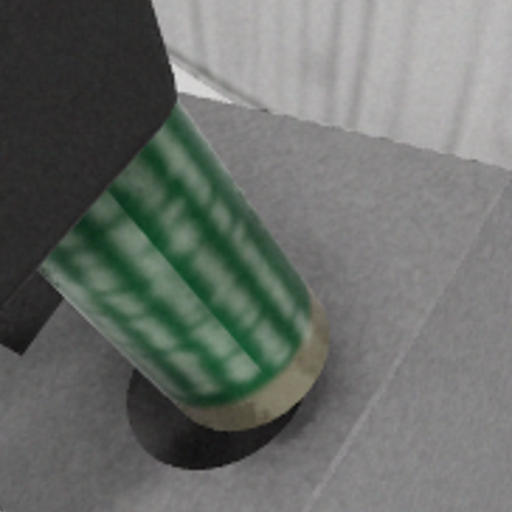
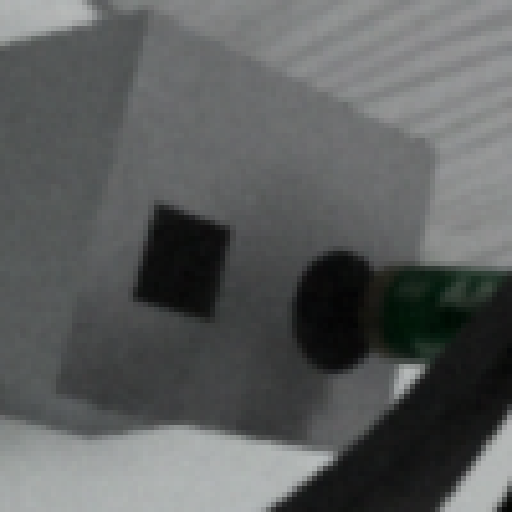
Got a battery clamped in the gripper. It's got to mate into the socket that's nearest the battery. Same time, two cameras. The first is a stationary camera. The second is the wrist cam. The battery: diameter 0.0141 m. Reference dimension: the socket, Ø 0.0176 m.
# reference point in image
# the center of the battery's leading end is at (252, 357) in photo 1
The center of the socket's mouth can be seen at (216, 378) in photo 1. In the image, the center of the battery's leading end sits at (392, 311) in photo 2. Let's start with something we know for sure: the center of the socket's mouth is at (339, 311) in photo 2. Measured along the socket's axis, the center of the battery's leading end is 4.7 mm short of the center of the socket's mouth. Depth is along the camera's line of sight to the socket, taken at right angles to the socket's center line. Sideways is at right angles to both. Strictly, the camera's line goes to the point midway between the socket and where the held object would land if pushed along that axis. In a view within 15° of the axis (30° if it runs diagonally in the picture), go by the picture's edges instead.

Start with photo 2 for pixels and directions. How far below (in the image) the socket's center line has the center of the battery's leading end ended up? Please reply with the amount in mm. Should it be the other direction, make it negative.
-0.6
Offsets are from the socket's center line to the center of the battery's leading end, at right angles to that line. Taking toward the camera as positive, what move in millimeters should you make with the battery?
5.7 mm
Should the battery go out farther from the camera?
No
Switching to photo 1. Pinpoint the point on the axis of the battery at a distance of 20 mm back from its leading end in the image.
(127, 210)
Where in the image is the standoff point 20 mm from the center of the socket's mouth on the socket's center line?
(104, 243)
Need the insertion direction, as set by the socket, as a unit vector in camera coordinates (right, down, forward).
[0.35, 0.55, 0.76]
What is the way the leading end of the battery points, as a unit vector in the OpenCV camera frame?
[0.39, 0.53, 0.75]
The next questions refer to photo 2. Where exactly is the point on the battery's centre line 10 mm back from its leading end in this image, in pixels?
(444, 317)
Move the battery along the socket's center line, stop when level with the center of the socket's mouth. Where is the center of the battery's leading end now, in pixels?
(368, 309)
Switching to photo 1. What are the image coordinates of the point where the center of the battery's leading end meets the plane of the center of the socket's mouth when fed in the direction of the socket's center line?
(273, 385)
